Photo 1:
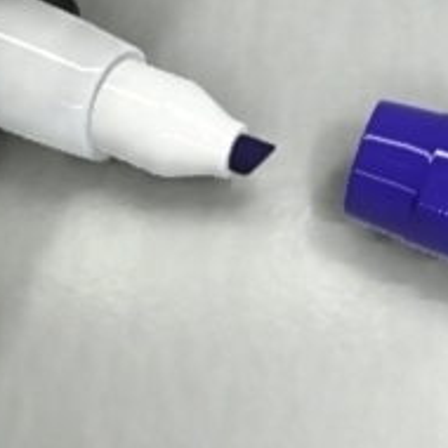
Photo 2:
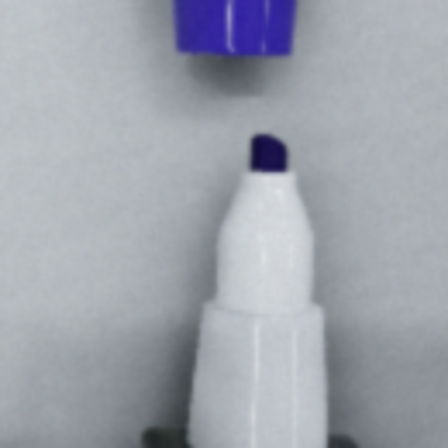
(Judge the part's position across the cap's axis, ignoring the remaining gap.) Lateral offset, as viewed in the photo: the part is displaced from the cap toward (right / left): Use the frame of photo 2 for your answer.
Right

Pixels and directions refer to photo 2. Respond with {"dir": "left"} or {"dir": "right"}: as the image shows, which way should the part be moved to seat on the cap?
{"dir": "left"}

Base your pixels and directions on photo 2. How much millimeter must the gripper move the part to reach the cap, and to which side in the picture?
4.3 mm to the left
